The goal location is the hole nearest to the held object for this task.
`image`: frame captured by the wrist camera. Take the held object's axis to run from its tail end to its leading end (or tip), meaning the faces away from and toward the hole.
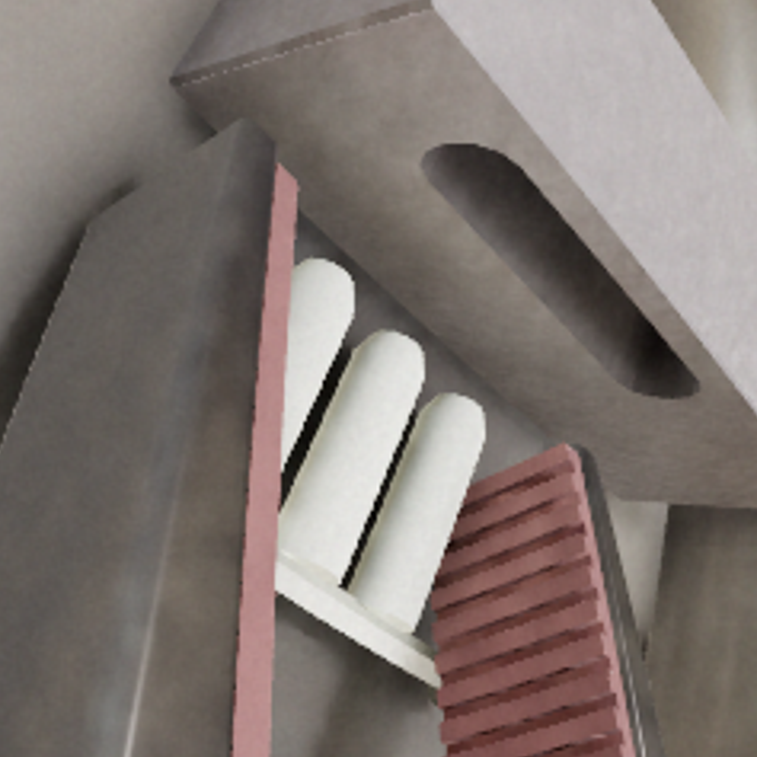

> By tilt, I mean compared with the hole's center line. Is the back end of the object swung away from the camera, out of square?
No
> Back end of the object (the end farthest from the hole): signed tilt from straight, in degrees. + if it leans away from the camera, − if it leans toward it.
-6°
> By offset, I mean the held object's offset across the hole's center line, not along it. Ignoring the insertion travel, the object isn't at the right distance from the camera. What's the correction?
Bring it closer to the camera.
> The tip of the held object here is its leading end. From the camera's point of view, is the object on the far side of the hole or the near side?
The far side
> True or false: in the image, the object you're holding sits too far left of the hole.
True
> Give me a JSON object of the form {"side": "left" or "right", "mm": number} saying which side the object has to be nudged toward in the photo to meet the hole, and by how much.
{"side": "right", "mm": 20.8}
